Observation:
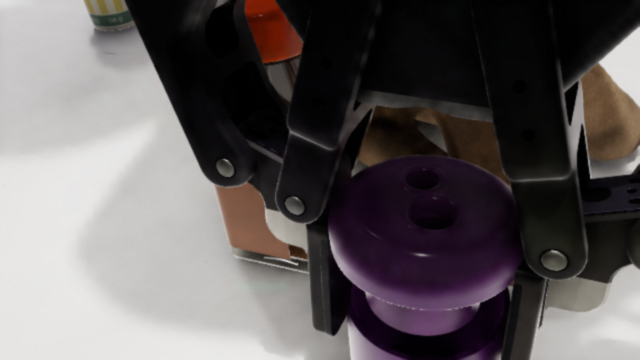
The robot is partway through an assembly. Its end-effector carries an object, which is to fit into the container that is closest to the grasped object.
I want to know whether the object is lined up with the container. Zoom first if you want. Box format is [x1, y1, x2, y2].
[270, 50, 580, 360]
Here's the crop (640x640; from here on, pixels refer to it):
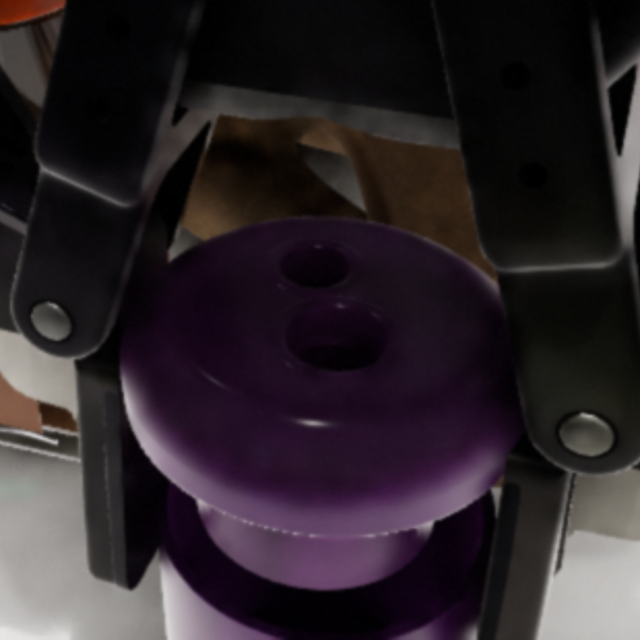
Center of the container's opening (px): (322, 499)
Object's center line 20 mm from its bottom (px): (322, 374)
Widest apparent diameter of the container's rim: 316 px
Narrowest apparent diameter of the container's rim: 243 px
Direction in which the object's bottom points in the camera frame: [0.05, 0.81, 0.59]
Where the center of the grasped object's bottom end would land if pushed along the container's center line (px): (313, 515)
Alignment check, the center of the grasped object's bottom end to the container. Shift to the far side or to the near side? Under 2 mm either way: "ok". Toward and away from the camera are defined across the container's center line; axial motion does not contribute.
Far side
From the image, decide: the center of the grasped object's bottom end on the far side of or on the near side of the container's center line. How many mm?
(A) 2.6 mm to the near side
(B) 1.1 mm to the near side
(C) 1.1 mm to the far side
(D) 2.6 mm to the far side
A
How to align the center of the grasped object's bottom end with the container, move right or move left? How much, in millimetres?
Right, 1.0 mm
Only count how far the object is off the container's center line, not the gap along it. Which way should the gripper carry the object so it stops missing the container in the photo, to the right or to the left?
It should carry it to the right.
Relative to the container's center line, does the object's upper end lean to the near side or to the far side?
Far side
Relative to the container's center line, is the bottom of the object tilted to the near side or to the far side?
Near side
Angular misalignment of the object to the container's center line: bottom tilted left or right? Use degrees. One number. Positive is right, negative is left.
-1
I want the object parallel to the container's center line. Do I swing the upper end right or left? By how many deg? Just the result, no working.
Left, 1°
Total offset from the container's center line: 2.8 mm
